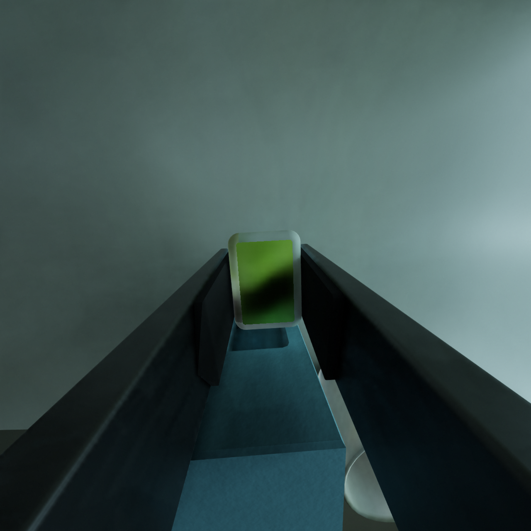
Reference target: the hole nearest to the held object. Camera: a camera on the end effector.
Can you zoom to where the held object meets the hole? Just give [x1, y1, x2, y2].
[170, 180, 410, 420]
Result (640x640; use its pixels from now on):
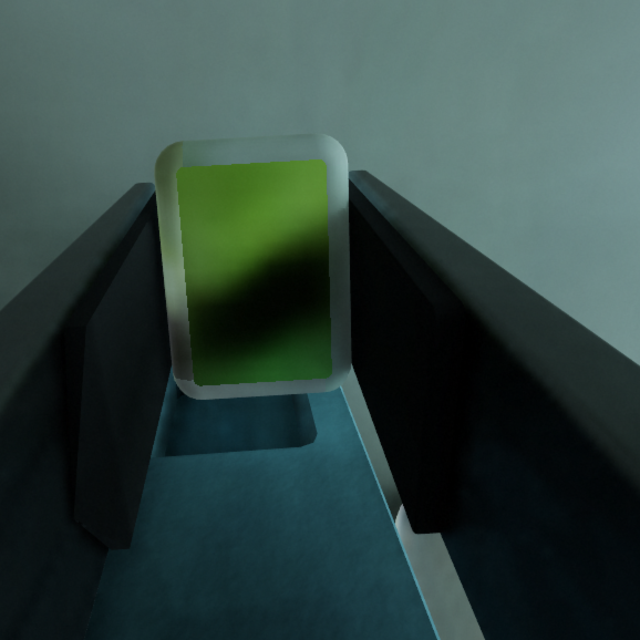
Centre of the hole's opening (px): (225, 363)
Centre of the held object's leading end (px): (259, 332)
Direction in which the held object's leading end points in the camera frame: [0.06, 0.98, 0.18]
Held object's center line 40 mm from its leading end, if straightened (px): (248, 154)
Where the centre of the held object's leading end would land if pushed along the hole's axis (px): (261, 371)
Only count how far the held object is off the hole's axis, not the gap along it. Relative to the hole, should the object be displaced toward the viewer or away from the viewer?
Away from the viewer
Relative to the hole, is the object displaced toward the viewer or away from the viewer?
Toward the viewer
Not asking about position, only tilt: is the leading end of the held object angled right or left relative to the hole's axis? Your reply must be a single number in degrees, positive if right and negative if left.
0
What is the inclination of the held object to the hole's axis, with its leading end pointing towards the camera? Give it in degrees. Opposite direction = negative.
+1
